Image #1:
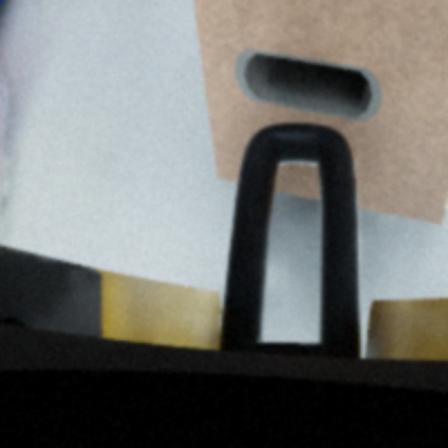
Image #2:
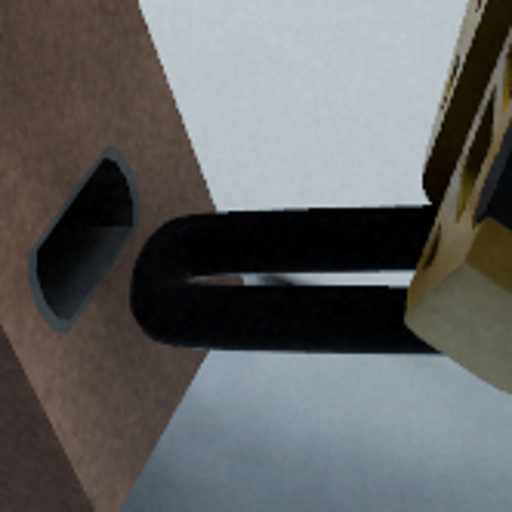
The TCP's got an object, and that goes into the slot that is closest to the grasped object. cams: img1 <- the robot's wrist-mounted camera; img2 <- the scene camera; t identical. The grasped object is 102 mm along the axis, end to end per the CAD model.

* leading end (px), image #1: (299, 127)
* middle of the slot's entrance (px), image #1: (307, 85)
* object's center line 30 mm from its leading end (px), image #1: (292, 289)
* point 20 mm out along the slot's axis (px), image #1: (272, 170)
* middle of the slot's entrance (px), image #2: (87, 237)
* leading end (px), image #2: (133, 280)
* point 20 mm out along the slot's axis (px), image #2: (235, 237)
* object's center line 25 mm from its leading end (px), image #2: (342, 279)
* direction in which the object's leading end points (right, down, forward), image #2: [-0.96, 0.01, 0.29]
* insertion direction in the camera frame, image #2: [-0.84, -0.01, 0.55]
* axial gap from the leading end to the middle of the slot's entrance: 4.2 mm
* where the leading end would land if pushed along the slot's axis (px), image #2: (104, 279)
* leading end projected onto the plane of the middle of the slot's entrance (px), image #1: (305, 111)

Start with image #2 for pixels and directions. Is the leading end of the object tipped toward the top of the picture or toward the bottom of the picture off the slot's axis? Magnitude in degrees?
down, 0.8 degrees

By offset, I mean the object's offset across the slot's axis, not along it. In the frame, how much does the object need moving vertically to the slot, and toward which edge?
5.0 mm, toward the top edge

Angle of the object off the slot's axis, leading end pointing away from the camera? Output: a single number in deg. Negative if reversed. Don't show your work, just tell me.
-16.3

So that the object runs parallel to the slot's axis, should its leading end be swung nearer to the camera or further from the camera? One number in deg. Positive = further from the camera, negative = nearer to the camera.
16.3

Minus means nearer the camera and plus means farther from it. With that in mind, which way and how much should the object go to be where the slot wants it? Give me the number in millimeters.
-3.8 mm

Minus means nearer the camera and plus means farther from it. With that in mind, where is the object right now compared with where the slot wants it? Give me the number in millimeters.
+3.8 mm

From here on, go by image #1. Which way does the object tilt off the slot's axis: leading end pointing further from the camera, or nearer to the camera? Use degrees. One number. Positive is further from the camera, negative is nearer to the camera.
-5.9

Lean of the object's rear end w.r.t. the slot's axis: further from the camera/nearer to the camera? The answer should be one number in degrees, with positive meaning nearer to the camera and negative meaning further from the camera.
-5.9

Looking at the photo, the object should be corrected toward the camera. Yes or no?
Yes
